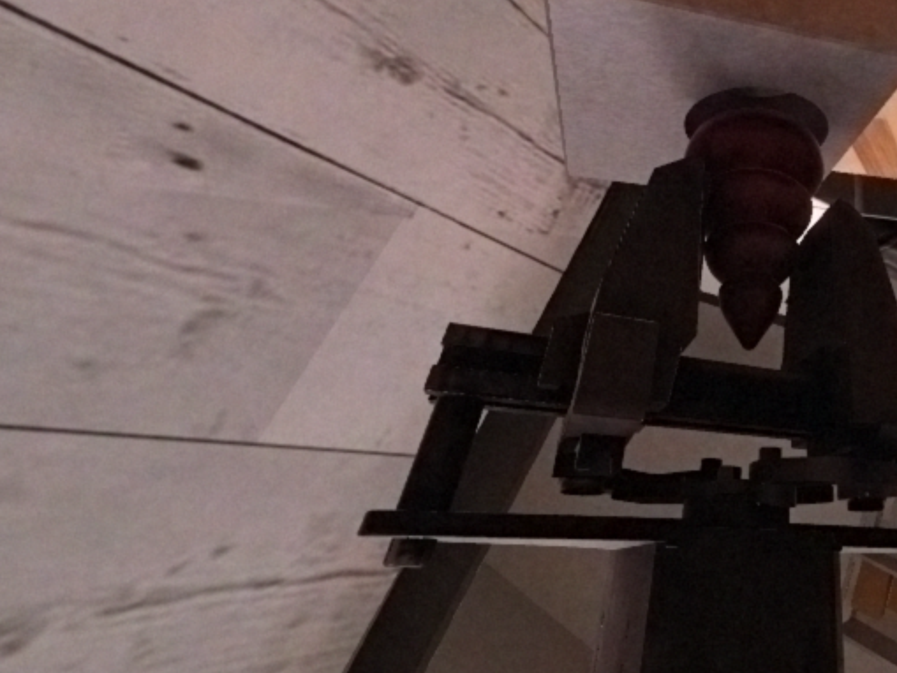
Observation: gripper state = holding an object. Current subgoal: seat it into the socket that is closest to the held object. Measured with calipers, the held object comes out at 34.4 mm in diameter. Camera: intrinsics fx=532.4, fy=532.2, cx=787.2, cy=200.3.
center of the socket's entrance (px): (756, 131)
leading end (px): (754, 146)
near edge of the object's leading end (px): (755, 103)
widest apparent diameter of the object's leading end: 120 px
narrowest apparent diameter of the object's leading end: 78 px
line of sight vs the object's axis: 50 degrees
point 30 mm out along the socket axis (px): (754, 240)
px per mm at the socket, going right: 3.9
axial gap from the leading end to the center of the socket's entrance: 5 mm
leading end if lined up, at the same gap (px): (756, 146)
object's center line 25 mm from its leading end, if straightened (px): (753, 238)
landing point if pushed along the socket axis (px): (755, 130)
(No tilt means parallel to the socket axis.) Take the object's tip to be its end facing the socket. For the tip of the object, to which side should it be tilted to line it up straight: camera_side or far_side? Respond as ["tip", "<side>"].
["tip", "camera_side"]
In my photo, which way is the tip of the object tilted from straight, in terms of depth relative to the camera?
Away from the camera
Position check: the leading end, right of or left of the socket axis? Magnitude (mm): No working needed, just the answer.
0 mm
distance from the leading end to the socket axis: 0 mm
